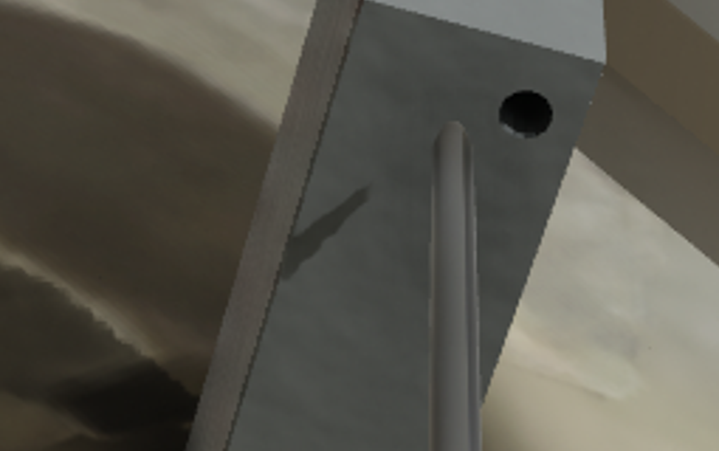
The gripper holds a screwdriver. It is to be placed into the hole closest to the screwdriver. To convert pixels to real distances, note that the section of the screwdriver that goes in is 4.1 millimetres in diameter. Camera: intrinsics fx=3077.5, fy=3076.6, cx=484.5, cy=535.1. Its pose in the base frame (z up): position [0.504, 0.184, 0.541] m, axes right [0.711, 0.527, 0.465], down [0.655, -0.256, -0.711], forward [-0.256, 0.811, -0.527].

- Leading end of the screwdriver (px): (452, 125)
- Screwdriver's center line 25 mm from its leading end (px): (452, 226)
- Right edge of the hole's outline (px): (552, 114)
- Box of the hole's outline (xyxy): [498, 90, 552, 138]
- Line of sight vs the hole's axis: 28.7°
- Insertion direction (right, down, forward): [0.00, -0.59, 0.80]
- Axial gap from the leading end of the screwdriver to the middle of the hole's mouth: 3.1 mm
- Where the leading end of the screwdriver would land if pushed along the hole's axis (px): (452, 110)
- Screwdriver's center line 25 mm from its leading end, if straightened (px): (449, 257)
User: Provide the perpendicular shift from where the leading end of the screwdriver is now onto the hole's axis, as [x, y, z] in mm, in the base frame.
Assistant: [5.4, 4.0, 3.0]
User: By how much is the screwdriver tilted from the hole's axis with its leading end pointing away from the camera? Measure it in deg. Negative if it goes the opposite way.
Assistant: +7.3
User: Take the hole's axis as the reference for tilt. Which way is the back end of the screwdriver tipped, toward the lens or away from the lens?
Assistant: Toward the lens
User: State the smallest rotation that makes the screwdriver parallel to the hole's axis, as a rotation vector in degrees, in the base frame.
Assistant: [5, 4, 3]
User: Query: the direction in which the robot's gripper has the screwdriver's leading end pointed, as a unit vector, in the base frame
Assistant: [-0.55, 0.83, -0.12]
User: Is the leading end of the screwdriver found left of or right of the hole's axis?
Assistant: Left
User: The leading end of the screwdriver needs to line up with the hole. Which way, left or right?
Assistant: Right
